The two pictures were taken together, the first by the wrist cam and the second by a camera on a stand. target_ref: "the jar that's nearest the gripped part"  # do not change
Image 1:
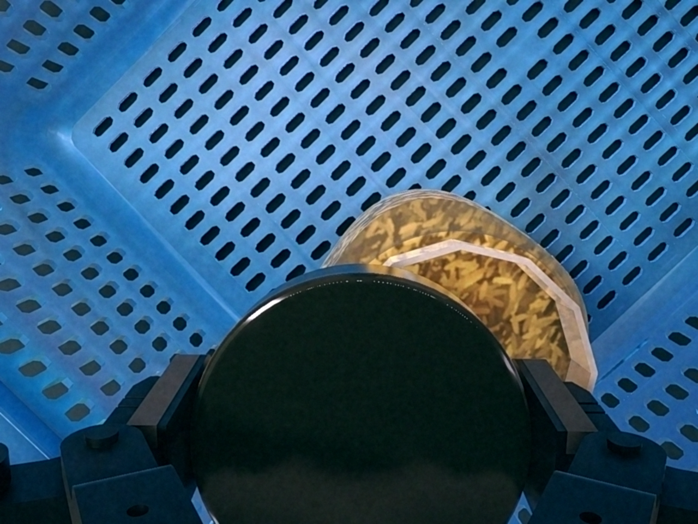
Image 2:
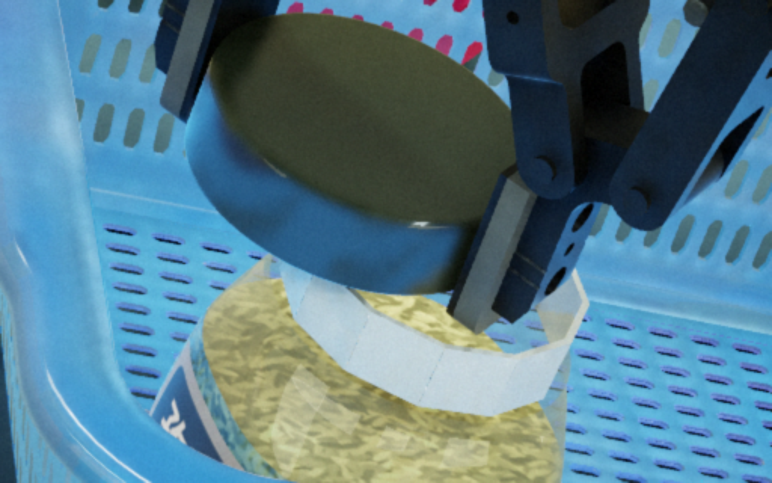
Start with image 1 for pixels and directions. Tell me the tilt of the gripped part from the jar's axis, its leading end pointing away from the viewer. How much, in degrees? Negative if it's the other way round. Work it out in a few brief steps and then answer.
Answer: If it were straight, the gripped part would be seen about 17° from end-on
It's seen about 18° from end-on
Its rear end leans 18 - 17 = 1° away from the viewer, so its leading end points toward the viewer
Answer: -1

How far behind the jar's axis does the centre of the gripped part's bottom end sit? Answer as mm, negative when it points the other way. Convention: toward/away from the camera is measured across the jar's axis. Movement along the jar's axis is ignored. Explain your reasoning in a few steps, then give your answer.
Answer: Image 1: leading end at (359, 414), jar at (463, 377)
Image 2: leading end at (345, 186), jar at (448, 257)
Let g be the gap along the axis, d the offset away from image 1's camera, and s the offset to the right in image 1
s ≈ -23.3 mm
In image 1 it looks -4.0 mm out along the axis: 0.29 g + 0.93 d + 0.25 s = -4.0
In image 2 it looks 4.0 mm out along the axis: 0.84 g - 0.54 d - 0.03 s = 4.0
Solving: g = 4.3 mm, d = 0.6 mm
Answer: 0.6

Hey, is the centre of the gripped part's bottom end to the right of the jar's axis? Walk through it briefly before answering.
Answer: Leading end at (359, 414), jar at (463, 377)
Gap along the axis ≈ 4.3 mm
Pushed straight on, it lands at (359, 408)
Its miss has a component of 107.9 px to the left
Scale that way ≈ 4.63 px/mm
Offset = 107.9 / 4.63 = 23.3 mm
Answer: No
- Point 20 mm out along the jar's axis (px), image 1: (479, 404)
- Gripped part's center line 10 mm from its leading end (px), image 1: (360, 430)
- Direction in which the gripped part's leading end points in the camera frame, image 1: [0.01, -0.11, 0.99]
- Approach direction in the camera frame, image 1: [0.01, -0.09, 1.00]
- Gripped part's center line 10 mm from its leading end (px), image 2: (362, 145)
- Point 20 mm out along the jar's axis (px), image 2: (486, 175)
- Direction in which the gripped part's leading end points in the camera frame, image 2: [-0.34, 0.76, 0.55]
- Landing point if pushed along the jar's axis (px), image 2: (337, 204)

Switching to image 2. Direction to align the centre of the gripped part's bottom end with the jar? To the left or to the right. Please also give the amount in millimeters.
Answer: 23.3 mm right

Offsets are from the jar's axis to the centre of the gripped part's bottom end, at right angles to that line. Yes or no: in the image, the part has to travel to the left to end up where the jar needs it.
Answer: No

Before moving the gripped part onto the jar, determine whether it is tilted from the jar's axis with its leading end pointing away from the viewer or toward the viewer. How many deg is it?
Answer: 1° away

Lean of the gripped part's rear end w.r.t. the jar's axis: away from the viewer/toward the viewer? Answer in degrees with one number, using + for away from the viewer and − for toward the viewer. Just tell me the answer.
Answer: -1
